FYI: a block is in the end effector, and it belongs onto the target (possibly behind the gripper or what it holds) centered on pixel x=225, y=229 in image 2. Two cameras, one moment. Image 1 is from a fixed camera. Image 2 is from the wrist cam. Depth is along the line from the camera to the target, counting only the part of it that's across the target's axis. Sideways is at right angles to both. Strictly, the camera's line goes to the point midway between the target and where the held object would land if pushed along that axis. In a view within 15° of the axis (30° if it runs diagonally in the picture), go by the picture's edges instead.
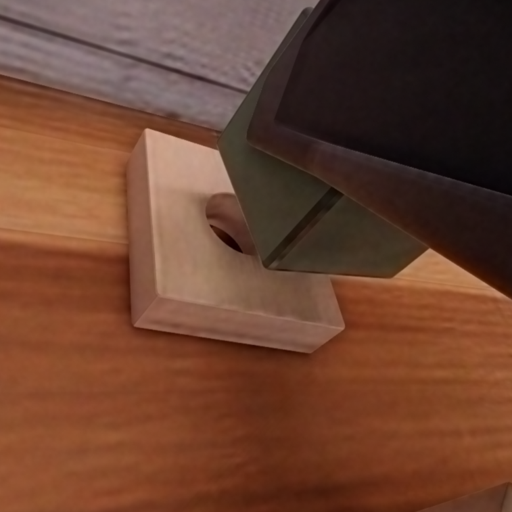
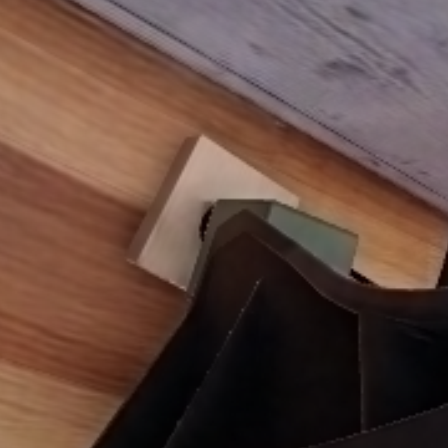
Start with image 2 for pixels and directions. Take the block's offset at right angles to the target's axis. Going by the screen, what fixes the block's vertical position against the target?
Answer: Bring it higher
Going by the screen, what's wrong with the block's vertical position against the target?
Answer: It's low
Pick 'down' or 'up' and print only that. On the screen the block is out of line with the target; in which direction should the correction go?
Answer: up
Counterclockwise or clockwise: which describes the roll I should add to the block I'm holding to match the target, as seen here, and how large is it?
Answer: Clockwise, 8°.
